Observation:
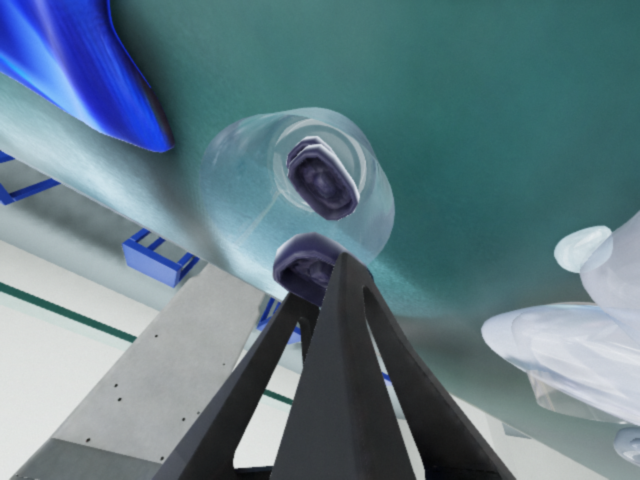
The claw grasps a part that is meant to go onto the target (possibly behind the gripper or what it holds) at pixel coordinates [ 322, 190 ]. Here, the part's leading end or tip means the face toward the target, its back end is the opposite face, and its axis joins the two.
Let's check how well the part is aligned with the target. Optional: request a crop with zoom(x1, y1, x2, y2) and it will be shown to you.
zoom(220, 100, 450, 330)
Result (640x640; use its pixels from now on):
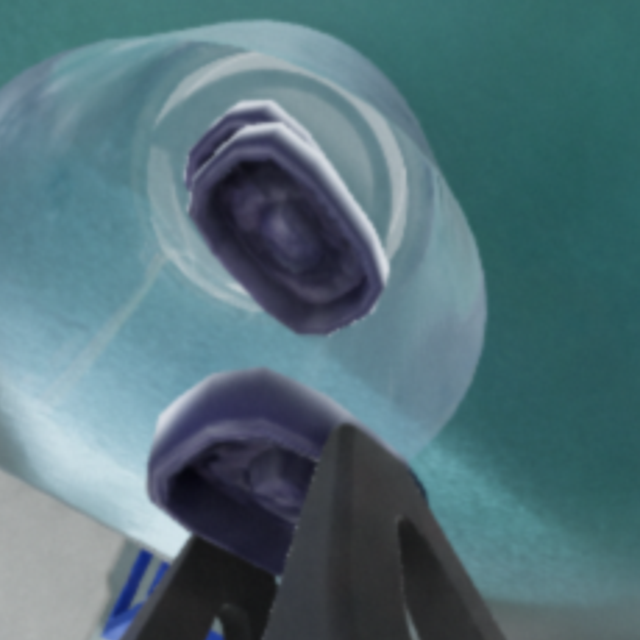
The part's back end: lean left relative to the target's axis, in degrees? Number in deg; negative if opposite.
-11
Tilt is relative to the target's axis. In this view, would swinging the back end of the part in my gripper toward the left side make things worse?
No
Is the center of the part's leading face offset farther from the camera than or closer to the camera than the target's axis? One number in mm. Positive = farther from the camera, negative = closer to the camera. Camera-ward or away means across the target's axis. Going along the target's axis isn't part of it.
9.7
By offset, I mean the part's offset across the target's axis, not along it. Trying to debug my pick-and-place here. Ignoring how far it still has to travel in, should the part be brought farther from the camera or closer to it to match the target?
Closer
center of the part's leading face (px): [296, 459]
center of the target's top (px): [285, 252]
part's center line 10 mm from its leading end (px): [295, 508]
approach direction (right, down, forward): [0.24, -0.67, 0.70]
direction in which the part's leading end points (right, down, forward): [0.03, -0.69, 0.72]
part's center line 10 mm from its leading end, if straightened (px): [283, 506]
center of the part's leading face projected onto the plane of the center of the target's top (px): [337, 309]
